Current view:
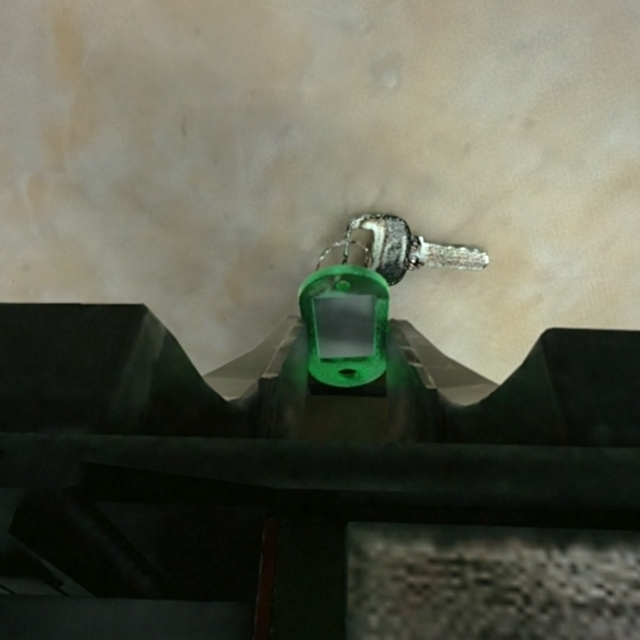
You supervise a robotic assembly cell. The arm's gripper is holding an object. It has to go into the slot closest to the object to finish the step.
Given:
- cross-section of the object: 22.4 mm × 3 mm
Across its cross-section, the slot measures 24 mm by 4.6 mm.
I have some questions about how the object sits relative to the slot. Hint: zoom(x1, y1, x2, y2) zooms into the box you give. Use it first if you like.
zoom(210, 200, 450, 440)
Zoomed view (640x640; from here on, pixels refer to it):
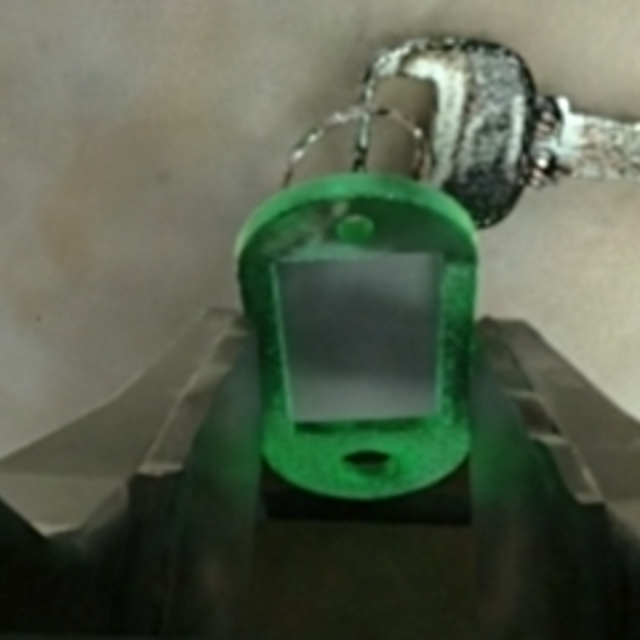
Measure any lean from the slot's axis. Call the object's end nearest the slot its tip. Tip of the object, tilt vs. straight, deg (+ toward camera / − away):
-4°
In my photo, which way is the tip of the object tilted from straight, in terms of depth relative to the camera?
Away from the camera
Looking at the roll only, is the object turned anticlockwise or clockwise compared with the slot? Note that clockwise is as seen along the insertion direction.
anticlockwise
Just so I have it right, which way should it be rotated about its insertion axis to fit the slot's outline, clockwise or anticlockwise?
Clockwise
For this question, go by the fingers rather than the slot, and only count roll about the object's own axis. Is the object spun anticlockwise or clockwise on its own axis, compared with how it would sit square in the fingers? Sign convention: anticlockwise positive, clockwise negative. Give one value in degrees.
3
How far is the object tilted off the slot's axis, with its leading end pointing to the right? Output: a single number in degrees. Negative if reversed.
-1
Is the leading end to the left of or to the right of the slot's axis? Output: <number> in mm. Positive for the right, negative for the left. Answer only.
0
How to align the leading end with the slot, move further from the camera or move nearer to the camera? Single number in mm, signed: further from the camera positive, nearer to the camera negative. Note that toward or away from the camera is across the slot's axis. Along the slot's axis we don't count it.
0
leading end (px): (368, 489)
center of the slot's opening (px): (366, 506)
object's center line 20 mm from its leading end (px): (362, 382)
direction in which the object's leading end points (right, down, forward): [0.06, 0.62, 0.78]
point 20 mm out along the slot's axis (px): (357, 391)
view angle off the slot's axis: 36 degrees
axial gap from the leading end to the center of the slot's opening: 3 mm
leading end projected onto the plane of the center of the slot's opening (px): (369, 504)
